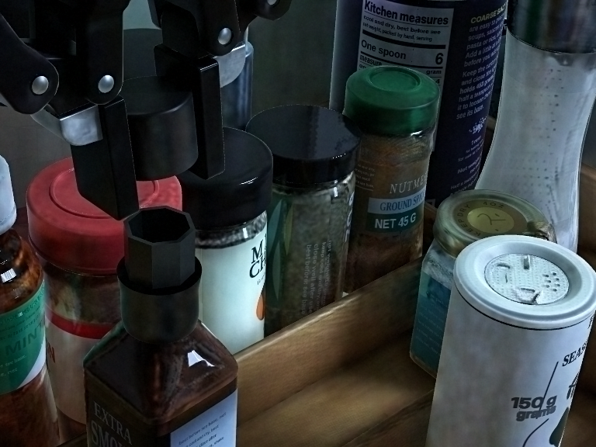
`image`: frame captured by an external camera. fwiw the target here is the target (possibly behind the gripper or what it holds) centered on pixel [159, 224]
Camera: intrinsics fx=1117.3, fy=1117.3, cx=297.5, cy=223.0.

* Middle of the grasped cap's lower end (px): (153,158)
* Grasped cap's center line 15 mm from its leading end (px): (145,111)
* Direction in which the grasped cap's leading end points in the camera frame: [0.07, 0.85, 0.52]

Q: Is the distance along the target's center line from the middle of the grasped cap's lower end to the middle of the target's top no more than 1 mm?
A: No
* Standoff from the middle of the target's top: 22 mm
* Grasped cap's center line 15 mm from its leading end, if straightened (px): (152,112)
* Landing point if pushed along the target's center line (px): (154,222)

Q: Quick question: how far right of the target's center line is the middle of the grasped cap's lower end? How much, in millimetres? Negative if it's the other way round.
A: -1

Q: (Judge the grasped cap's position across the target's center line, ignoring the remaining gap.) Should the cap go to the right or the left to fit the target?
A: It should go to the right.

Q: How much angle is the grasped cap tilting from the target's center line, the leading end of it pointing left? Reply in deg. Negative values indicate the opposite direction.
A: -7

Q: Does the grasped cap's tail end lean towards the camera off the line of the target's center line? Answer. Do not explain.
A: No

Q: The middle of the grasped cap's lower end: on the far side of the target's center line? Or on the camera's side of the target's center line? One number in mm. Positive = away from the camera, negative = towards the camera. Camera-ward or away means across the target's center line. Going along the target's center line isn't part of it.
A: 1
